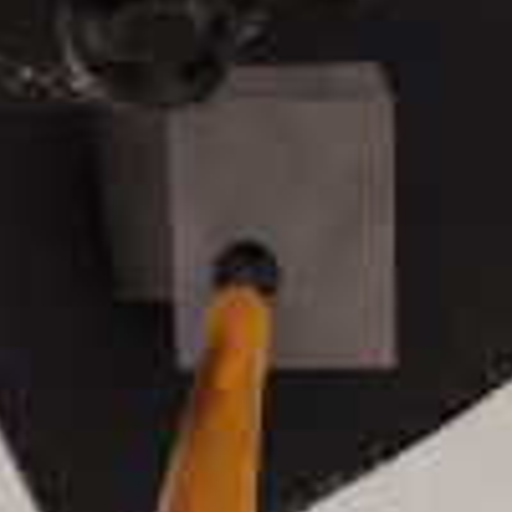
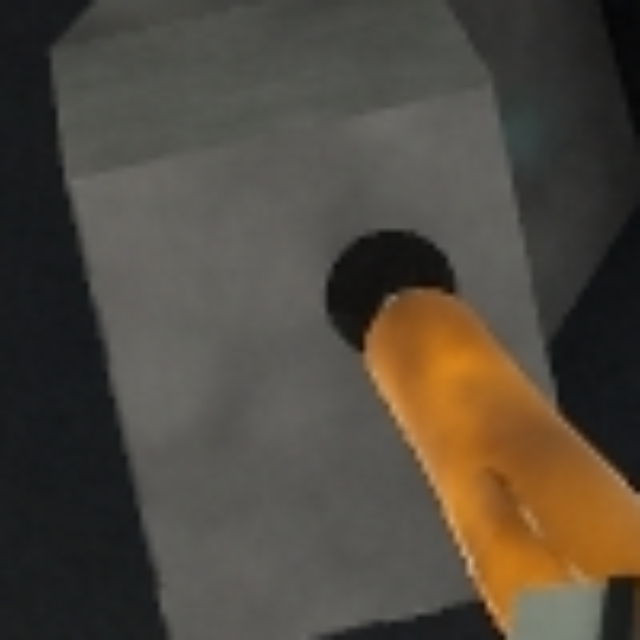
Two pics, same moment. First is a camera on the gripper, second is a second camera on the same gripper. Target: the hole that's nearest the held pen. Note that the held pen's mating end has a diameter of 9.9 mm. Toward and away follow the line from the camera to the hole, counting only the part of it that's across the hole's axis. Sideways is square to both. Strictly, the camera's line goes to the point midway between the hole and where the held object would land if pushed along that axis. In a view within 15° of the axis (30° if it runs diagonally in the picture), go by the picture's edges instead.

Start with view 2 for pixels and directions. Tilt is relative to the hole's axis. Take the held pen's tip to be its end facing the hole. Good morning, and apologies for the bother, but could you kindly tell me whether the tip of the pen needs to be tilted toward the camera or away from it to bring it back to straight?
Toward
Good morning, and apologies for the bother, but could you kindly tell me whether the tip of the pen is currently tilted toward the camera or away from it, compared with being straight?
Away
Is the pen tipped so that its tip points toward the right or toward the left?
Its tip points toward the left.
